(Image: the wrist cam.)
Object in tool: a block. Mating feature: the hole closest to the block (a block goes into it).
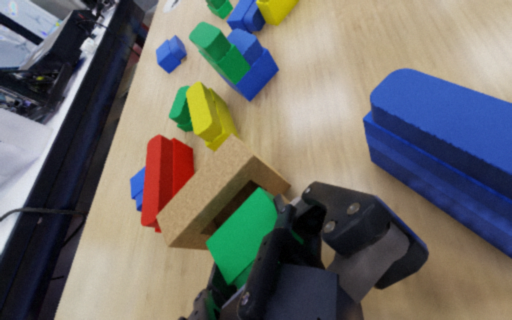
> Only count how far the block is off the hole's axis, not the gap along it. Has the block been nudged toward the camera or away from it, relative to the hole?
Toward it
